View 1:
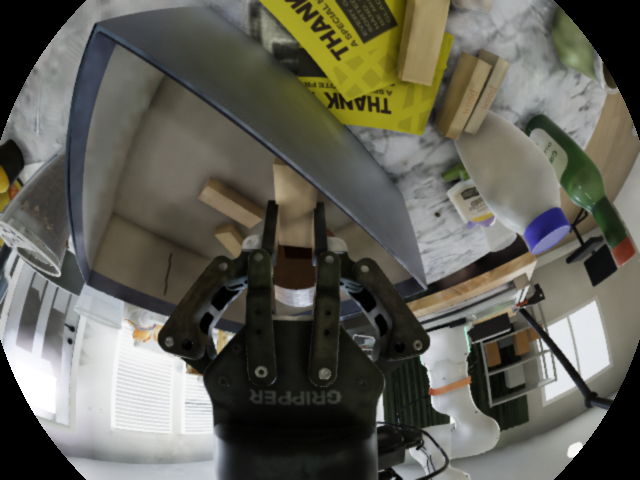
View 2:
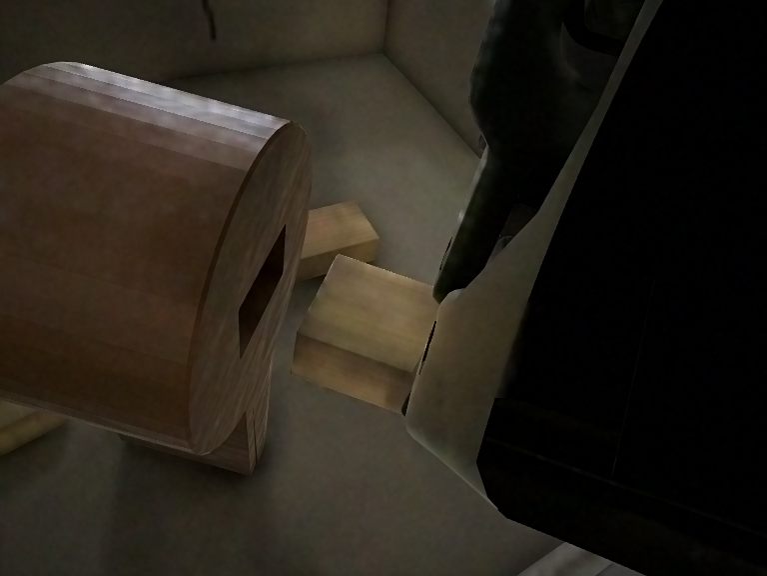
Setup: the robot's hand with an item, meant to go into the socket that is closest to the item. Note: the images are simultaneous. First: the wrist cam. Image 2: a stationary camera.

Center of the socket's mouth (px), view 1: (297, 250)
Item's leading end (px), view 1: (296, 239)
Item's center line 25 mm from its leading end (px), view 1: (296, 218)
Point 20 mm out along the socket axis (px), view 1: (295, 236)
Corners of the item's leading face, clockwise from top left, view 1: (281, 230), (312, 233), (311, 248), (279, 245)
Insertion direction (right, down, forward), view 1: [-0.02, 0.56, 0.83]
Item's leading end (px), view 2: (314, 311)
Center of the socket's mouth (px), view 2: (263, 289)
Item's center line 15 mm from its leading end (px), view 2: (379, 334)
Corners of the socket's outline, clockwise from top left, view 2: (286, 222), (283, 273), (240, 361), (238, 310)
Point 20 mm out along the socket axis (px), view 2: (353, 314)
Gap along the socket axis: 11 mm
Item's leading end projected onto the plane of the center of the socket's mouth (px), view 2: (264, 297)
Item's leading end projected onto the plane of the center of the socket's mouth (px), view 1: (297, 246)
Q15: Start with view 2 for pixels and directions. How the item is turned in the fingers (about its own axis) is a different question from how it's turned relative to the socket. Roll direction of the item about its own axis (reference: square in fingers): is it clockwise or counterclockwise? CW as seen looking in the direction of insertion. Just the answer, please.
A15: Clockwise
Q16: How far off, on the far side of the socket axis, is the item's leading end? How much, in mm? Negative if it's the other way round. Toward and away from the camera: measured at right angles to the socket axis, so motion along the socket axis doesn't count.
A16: 3
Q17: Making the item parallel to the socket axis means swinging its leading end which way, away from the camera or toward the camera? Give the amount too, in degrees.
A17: 1° toward
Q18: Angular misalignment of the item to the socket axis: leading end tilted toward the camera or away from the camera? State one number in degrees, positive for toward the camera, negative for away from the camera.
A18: -1
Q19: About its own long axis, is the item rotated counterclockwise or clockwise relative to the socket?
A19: Clockwise
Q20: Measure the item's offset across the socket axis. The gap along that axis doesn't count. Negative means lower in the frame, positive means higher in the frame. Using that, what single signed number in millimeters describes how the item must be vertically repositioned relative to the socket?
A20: +2 mm
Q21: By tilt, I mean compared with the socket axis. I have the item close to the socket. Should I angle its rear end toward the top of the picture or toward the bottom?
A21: Top
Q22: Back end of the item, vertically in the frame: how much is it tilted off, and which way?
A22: 4°, down
